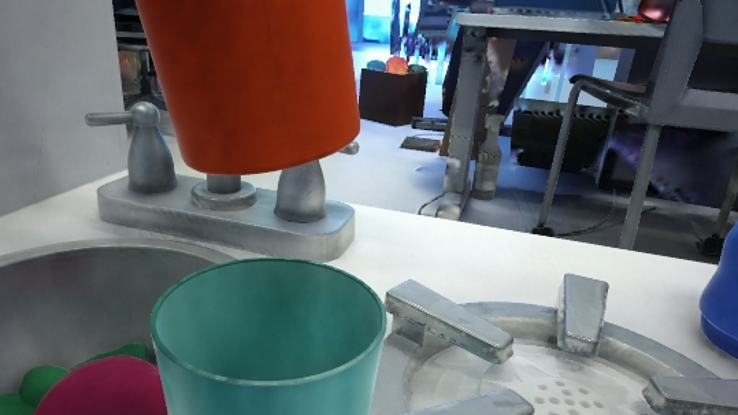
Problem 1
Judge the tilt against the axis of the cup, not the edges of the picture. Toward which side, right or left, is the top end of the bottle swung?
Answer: left

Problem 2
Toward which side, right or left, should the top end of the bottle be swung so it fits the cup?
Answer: right

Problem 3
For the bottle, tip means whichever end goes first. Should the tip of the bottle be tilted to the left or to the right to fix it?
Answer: The tip should be tilted to the left.

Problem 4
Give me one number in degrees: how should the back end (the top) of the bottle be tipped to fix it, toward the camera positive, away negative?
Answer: -2.0°

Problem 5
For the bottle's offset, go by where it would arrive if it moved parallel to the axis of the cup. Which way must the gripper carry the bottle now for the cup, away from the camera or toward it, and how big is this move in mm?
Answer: Toward the camera, 6.4 mm.
